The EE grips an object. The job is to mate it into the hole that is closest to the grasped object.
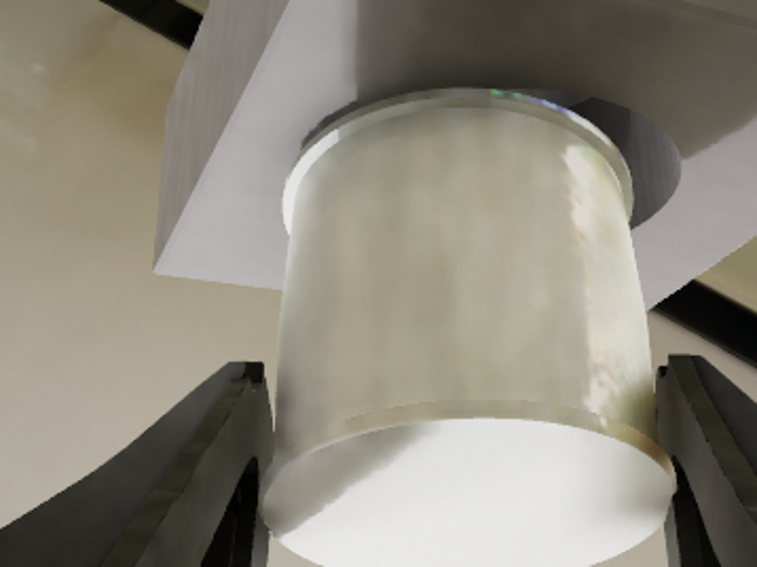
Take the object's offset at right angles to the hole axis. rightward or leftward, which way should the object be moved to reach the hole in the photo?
rightward
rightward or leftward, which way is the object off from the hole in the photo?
leftward
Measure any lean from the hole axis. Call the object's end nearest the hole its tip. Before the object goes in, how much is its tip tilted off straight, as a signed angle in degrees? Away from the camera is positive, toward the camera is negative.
+10°
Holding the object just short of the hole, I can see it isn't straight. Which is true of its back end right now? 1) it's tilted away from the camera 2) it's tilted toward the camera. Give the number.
2
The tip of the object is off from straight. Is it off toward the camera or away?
away
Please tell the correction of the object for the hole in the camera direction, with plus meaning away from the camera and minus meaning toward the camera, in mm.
+4.4 mm
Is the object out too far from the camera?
No
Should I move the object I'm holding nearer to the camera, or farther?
I should move it farther.
